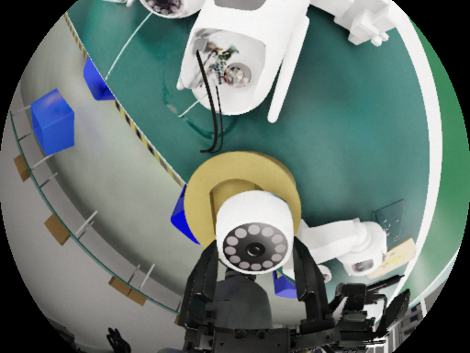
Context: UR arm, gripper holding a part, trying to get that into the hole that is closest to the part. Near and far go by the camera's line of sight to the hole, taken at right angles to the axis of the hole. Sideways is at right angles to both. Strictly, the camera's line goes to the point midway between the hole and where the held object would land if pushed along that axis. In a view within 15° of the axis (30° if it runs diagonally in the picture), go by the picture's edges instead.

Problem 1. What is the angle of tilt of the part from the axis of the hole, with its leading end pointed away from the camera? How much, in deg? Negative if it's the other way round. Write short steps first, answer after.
Leading end at (255, 230)
20 mm back along its center line: (255, 243)
If it were straight, that would be at (251, 241)
The difference has a component of 0.8 px farther from the camera
At about 1.0 px/mm, that's 0.8 / 1.0 = 0.8 mm
Its tail end leans asin(0.8 / 20) = 2° that way, so its leading end points closer to the camera
Answer: -2
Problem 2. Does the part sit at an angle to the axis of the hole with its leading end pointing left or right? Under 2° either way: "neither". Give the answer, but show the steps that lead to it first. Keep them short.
Leading end at (255, 230)
20 mm back along its center line: (255, 243)
If it were straight, that would be at (251, 241)
The difference has a component of 4.3 px right
At about 1.17 px/mm, that's 4.3 / 1.17 = 3.7 mm
Its tail end leans asin(3.7 / 20) = 11° that way, so its leading end points left
Answer: left
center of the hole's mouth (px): (237, 215)
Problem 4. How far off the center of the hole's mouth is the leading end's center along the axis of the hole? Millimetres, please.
Can't tell exactly at this size: roughly 21 to 40 mm. A closer look would help.
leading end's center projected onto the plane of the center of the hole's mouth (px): (258, 219)
